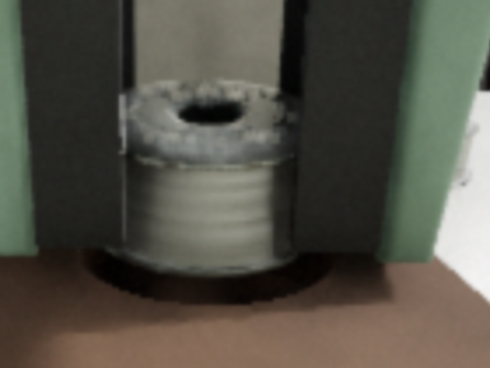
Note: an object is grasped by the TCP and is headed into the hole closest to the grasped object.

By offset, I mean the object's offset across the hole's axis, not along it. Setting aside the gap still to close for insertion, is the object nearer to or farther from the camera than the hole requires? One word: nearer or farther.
farther

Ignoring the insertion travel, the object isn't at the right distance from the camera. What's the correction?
Bring it closer to the camera.

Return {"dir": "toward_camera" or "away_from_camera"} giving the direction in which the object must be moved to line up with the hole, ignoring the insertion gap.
{"dir": "toward_camera"}

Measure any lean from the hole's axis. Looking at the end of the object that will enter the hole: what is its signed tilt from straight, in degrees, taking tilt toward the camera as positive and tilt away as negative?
-5°

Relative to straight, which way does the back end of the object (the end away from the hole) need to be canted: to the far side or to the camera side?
Far side

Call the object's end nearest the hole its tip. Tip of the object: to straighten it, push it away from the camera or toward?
Toward
